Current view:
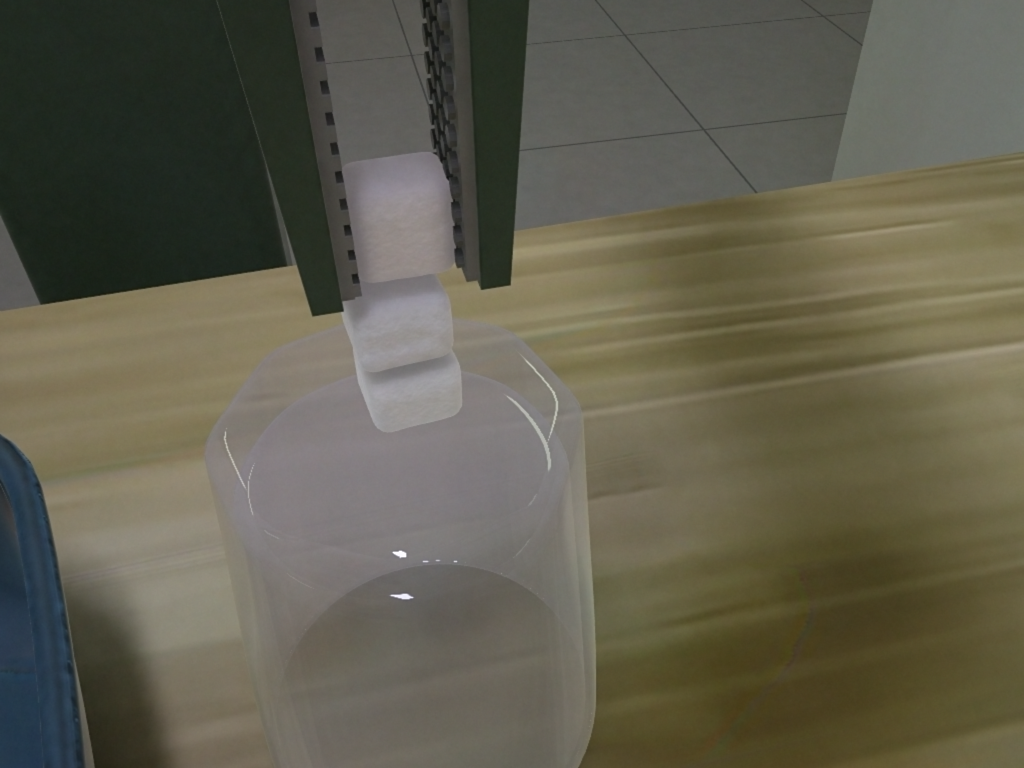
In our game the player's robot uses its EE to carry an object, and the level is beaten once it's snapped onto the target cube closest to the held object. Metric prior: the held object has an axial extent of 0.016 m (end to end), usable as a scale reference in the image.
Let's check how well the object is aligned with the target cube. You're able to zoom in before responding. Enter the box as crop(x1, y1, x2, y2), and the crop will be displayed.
crop(340, 160, 540, 360)
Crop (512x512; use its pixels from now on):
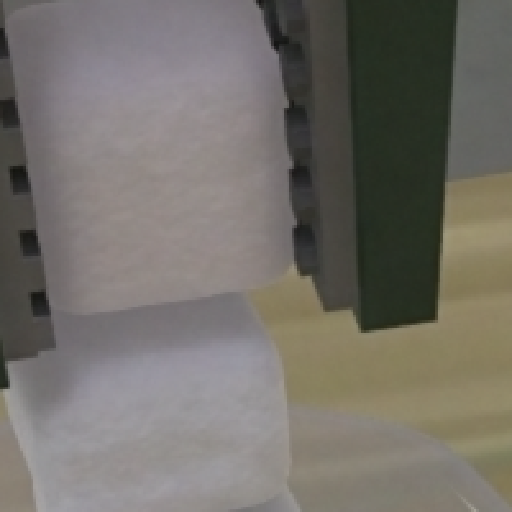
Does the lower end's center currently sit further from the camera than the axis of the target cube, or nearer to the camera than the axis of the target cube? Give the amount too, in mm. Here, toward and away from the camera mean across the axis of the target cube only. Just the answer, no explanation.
0.8 mm further
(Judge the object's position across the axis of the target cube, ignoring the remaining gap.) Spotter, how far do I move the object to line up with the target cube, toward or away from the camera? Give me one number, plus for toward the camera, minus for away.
+0.8 mm
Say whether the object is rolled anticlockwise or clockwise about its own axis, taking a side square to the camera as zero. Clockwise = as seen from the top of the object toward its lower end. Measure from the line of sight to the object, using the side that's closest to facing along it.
Anticlockwise
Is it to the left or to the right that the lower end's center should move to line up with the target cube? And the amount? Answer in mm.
2.2 mm left
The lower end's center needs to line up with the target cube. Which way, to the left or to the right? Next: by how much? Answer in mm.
2.2 mm left
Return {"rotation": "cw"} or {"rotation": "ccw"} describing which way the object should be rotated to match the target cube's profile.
{"rotation": "ccw"}
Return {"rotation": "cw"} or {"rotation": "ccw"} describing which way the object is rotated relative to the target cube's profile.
{"rotation": "cw"}
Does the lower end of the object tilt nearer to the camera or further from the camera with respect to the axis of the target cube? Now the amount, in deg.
1° further
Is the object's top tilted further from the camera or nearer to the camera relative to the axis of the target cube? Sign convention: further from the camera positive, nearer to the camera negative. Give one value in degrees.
-1
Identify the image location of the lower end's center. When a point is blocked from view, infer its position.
(161, 260)
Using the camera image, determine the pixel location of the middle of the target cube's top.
(130, 307)
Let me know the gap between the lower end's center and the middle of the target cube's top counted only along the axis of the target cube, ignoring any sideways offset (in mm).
2.7
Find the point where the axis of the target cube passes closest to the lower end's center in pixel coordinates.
(126, 271)
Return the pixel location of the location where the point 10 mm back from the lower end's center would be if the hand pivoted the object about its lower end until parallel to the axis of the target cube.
(146, 120)
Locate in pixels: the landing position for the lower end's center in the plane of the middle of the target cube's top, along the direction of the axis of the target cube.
(165, 296)
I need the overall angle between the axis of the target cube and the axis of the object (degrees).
1
